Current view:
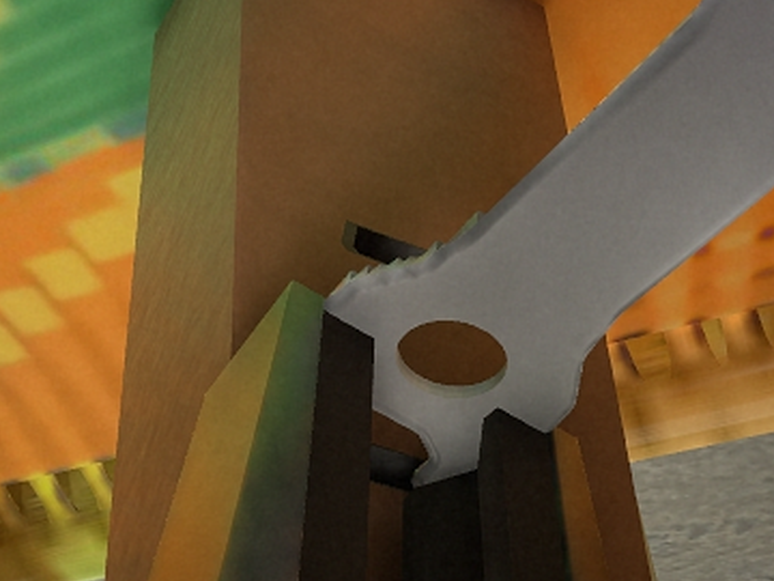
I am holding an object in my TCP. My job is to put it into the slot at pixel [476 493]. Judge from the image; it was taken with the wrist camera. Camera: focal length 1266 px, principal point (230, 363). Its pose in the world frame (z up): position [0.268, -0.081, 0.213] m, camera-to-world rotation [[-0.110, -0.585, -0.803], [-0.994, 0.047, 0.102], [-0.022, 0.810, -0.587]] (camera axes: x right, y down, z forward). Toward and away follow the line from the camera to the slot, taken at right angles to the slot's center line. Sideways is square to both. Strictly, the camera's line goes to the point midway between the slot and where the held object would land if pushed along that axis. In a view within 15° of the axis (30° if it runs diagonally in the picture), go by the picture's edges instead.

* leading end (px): (343, 450)
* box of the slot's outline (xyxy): [362, 448, 583, 537]
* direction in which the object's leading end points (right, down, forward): [-0.46, 0.52, 0.72]
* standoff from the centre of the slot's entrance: 1 mm
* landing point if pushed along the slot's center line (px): (340, 453)
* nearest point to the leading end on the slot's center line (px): (480, 490)

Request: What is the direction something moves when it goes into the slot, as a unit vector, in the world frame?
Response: [-0.84, 0.54, 0.00]

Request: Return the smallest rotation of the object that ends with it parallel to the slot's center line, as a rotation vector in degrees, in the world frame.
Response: [0, -1, 1]

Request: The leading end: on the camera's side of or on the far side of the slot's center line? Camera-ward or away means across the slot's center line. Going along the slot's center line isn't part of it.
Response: camera's side

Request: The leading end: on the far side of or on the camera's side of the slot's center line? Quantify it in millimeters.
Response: 15 mm to the camera's side

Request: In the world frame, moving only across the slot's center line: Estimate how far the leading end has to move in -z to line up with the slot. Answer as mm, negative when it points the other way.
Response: 0

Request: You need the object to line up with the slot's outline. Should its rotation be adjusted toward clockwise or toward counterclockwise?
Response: It should be adjusted toward counterclockwise.

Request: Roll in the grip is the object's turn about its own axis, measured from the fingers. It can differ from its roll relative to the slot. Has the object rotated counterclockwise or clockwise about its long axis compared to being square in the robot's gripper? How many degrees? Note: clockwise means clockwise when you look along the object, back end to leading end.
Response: 0 degrees

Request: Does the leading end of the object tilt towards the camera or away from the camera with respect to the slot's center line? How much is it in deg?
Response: 1 degree towards
